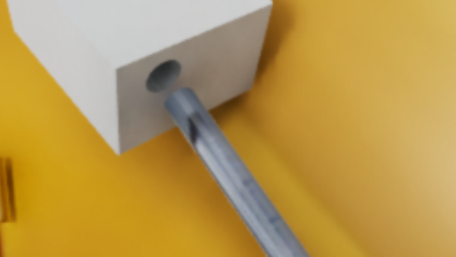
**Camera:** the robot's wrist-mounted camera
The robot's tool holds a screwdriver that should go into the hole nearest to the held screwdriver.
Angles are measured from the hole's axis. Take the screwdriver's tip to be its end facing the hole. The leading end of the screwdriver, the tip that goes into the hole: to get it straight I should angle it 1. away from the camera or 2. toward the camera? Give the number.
1

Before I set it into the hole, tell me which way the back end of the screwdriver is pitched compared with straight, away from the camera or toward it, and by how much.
Away from the camera by 2°

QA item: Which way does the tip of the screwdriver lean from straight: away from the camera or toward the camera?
The tip leans 2° toward the camera.

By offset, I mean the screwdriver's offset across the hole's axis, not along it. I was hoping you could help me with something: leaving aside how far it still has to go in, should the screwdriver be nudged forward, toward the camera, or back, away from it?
forward

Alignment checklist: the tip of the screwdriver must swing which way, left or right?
left
